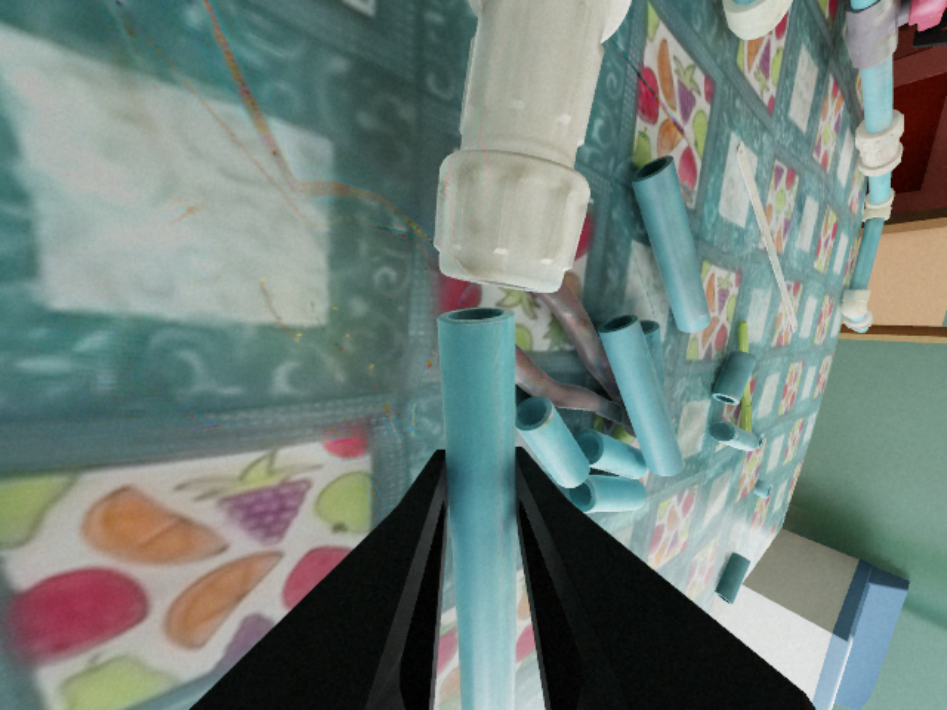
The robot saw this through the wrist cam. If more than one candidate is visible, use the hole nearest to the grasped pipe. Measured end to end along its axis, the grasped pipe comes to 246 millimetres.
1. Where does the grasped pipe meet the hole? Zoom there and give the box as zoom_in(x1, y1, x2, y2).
zoom_in(310, 170, 670, 530)
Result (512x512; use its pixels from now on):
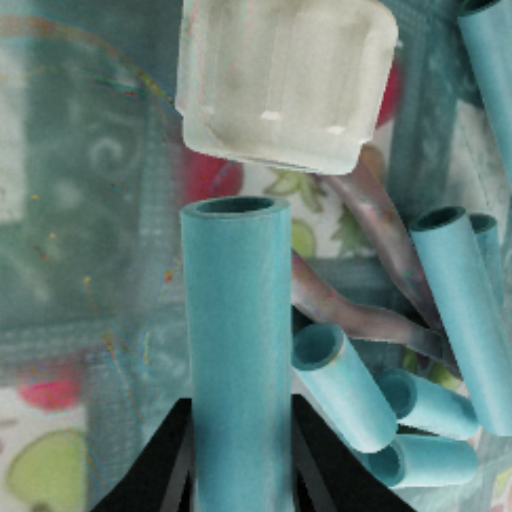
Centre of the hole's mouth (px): (267, 162)
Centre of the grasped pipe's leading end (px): (235, 201)
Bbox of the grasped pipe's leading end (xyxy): [180, 194, 291, 211]
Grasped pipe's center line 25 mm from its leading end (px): (239, 324)
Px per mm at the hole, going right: 4.9
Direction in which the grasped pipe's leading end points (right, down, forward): [-0.03, -0.96, -0.28]
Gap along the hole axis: 8.6 mm
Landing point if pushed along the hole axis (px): (242, 155)
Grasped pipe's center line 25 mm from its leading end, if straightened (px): (214, 327)
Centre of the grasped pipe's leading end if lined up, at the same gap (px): (260, 204)
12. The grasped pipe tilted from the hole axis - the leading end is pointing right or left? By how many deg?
11° left
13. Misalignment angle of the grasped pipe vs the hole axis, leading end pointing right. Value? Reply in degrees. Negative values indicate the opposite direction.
-11
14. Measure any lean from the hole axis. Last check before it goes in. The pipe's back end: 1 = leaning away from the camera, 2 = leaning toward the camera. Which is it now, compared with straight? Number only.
1
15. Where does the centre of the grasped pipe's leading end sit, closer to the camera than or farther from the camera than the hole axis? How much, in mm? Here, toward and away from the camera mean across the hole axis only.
Can't tell exactly from this view: somewhere between 32.0 mm closer and 3.0 mm closer. A closer look or another angle would help.
